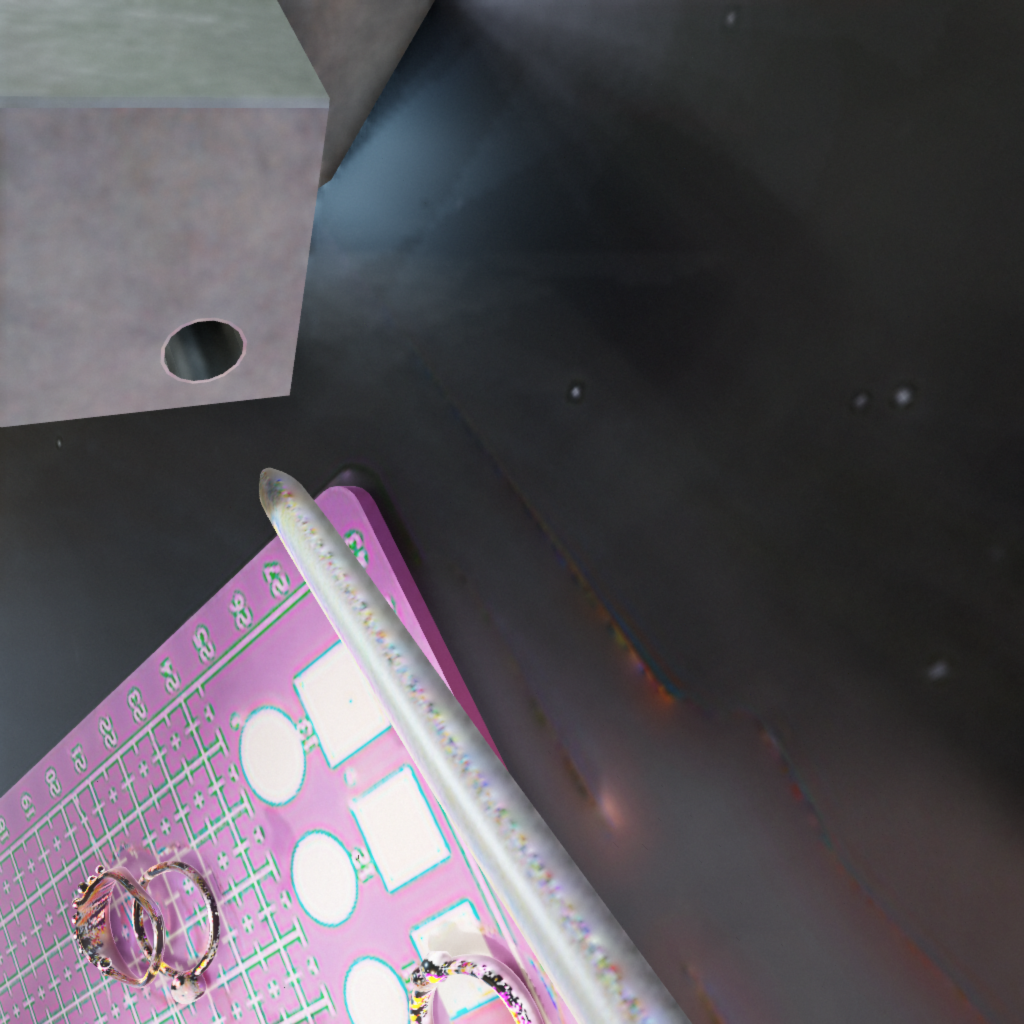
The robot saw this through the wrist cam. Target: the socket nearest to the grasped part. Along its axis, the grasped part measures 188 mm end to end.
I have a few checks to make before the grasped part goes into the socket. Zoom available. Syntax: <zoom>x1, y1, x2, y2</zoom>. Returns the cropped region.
<zoom>0, 180, 600, 780</zoom>
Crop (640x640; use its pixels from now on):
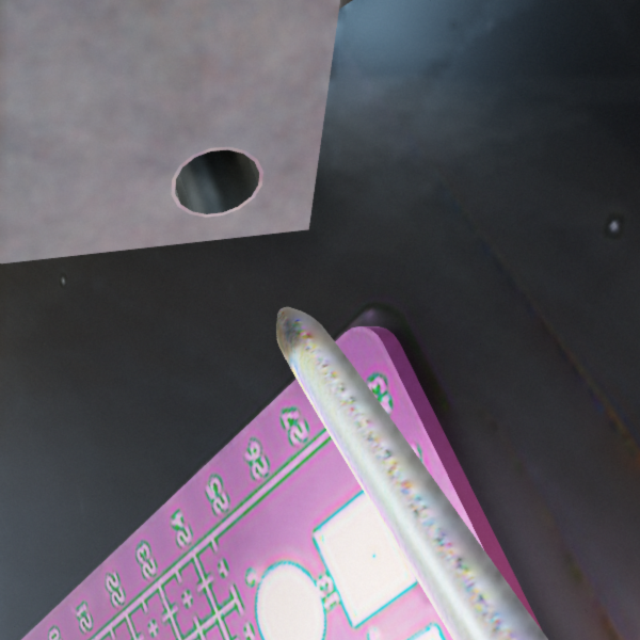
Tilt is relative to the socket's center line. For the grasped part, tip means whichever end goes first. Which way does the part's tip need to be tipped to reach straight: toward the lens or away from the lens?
Toward the lens, by 17°.
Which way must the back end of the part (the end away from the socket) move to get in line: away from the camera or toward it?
Away from the camera
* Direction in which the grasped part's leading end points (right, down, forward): [-0.46, -0.51, 0.72]
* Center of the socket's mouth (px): [217, 182]
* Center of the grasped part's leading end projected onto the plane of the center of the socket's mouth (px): [234, 176]
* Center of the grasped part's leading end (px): [284, 311]
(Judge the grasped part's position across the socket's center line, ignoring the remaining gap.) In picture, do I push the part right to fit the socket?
No
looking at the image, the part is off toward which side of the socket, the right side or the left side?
the right side
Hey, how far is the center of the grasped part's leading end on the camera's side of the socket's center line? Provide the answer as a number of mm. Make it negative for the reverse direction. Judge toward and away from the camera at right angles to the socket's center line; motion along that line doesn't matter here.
0
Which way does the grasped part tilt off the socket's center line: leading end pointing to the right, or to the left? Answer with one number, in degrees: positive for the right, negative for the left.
-6
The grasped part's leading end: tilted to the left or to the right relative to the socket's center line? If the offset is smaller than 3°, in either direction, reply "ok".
Left
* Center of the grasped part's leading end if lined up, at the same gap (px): [265, 319]
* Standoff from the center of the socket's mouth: 16 mm
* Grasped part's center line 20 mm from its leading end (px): [372, 453]
